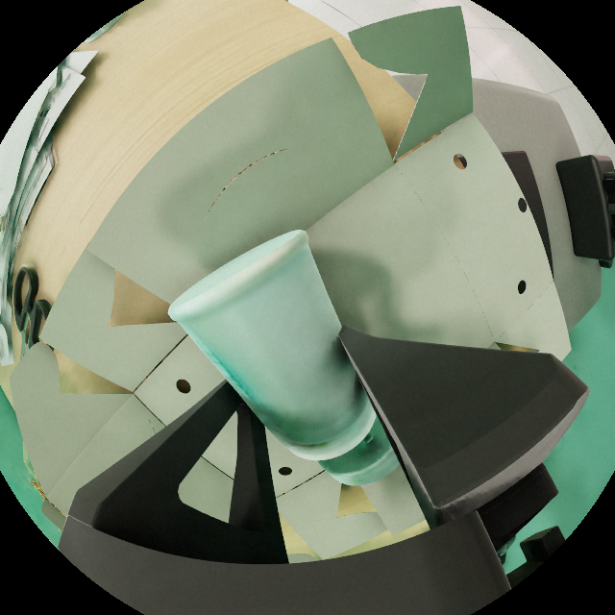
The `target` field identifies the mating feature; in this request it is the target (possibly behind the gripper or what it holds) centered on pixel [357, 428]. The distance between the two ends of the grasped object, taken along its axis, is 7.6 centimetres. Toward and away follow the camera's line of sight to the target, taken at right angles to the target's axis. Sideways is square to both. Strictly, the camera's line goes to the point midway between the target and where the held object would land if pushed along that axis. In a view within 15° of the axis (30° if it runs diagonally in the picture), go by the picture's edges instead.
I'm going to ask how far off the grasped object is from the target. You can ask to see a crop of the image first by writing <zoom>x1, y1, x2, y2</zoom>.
<zoom>190, 200, 540, 550</zoom>
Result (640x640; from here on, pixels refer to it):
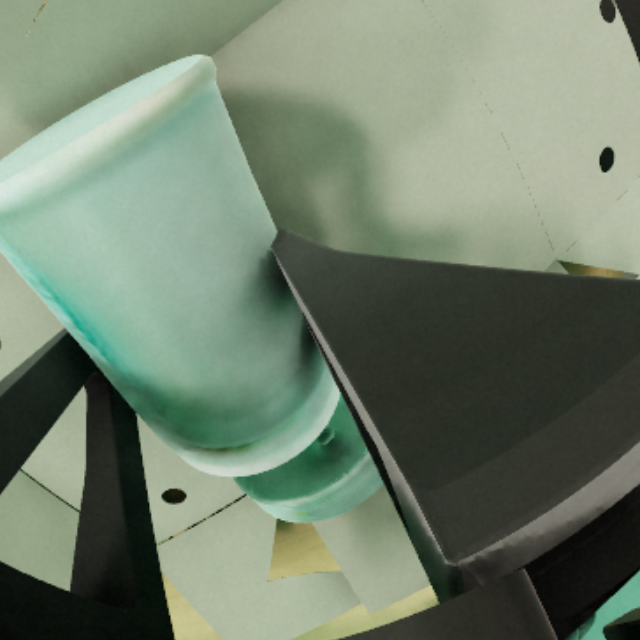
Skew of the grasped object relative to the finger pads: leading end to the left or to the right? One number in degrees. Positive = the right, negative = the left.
0
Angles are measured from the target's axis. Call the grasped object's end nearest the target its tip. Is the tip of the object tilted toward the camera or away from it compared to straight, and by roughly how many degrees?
Away from the camera, 14°
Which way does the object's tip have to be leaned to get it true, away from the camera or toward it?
Toward
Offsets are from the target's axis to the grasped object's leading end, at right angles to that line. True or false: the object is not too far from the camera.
False
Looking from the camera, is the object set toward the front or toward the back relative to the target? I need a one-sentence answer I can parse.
It is set toward the back.
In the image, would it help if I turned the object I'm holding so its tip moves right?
Yes
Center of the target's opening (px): [305, 417]
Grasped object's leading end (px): [250, 394]
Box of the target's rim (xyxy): [233, 346, 389, 498]
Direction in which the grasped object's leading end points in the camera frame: [0.43, 0.82, 0.38]
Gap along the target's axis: 15.5 mm
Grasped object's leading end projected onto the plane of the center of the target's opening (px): [284, 426]
